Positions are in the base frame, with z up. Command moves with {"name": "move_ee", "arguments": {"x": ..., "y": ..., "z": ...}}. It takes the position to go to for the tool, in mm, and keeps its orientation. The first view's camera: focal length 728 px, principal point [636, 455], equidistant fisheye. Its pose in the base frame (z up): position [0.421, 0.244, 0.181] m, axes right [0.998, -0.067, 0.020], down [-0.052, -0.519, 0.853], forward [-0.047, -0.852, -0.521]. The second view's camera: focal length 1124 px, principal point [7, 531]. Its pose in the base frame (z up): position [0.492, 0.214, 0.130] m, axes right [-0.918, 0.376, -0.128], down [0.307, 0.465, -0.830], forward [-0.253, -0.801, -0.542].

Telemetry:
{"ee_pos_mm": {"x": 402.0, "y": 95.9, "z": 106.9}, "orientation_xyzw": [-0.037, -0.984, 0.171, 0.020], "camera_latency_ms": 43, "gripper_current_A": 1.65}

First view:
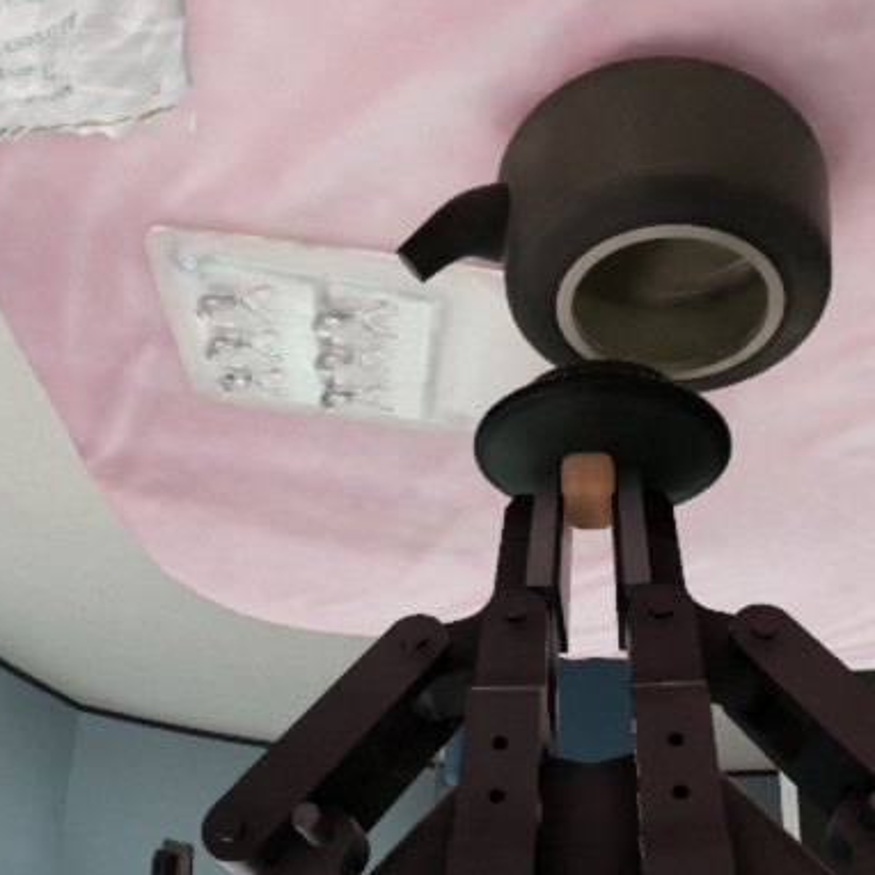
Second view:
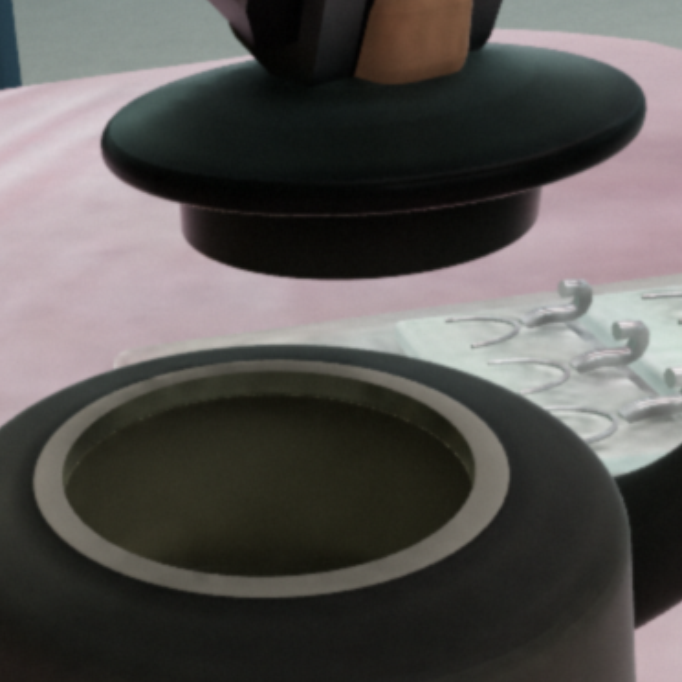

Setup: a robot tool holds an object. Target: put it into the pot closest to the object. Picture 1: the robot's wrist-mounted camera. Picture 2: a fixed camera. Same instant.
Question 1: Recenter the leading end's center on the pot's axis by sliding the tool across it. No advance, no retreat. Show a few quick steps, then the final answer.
Now at {"x": 402.0, "y": 95.9, "z": 106.9}
Move by {"x": 18.0, "y": 7.1, "z": 0.0}
x: 402.0 + 18.0 = 420.0
y: 95.9 + 7.1 = 103.0
z: 106.9 + 0.0 = 106.9
Answer: {"name": "move_ee", "arguments": {"x": 420.0, "y": 103.0, "z": 106.9}}

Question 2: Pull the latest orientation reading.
[-0.037, -0.984, 0.171, 0.020]
